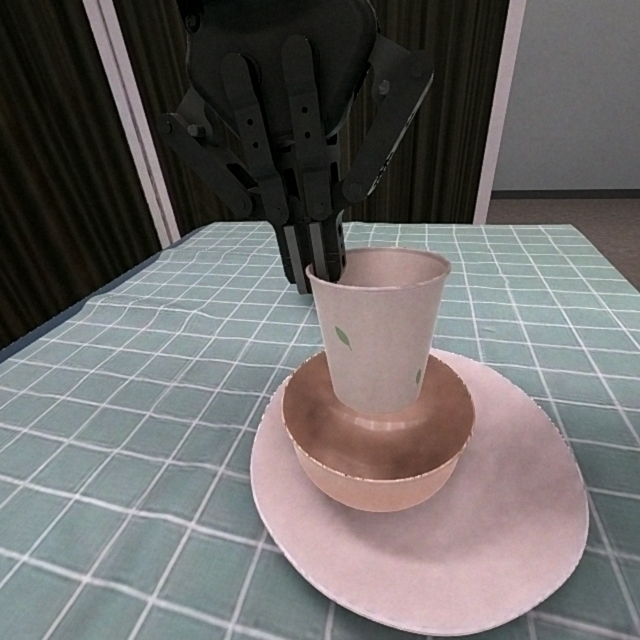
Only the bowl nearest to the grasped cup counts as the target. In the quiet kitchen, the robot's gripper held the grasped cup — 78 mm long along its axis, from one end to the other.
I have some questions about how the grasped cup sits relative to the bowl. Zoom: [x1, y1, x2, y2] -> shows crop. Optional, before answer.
[270, 240, 620, 590]
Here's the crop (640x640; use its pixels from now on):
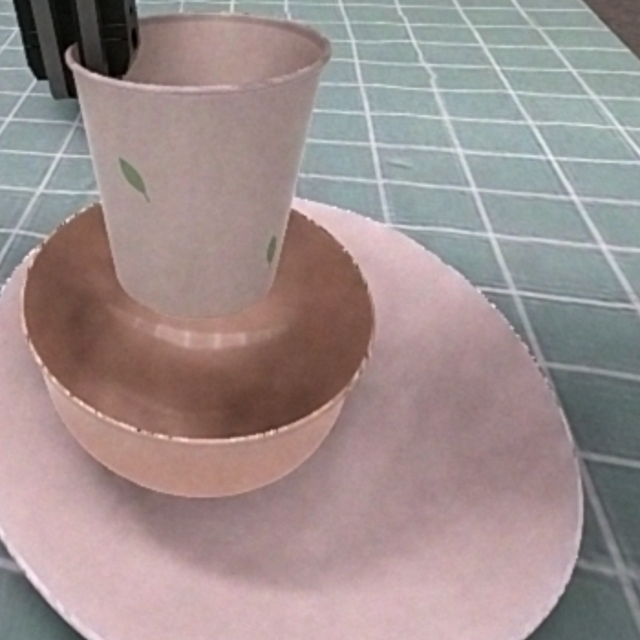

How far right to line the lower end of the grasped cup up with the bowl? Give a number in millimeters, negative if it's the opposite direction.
-0.8

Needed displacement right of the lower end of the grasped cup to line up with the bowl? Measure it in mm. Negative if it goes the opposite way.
-0.8

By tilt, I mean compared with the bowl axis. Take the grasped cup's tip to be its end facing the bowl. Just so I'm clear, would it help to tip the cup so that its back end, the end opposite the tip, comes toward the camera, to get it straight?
Yes

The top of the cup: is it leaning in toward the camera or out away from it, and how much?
Out away from the camera, 7.5 degrees

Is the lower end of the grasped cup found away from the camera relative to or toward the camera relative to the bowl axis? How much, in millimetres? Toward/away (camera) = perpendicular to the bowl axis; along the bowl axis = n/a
Toward, 0.8 mm

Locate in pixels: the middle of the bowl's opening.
x=190, y=284

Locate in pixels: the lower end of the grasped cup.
x=193, y=271

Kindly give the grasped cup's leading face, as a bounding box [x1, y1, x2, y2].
[117, 229, 273, 322]

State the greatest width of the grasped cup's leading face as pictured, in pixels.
156 px

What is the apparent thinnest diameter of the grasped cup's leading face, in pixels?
93 px

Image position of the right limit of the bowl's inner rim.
x=368, y=294

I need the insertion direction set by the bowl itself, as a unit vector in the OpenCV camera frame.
[0.07, 0.84, 0.54]

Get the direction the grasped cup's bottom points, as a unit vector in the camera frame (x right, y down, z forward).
[0.06, 0.90, 0.42]

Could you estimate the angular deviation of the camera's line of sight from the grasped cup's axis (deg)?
53.9°

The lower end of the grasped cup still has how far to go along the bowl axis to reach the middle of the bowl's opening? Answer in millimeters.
7.0 mm

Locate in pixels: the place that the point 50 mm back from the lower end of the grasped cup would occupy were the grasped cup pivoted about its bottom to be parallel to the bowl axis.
x=196, y=144

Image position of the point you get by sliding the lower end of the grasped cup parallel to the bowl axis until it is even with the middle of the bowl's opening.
x=193, y=286

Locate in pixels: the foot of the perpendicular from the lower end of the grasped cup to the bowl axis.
x=191, y=269

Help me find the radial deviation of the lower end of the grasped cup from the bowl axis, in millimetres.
1.1 mm
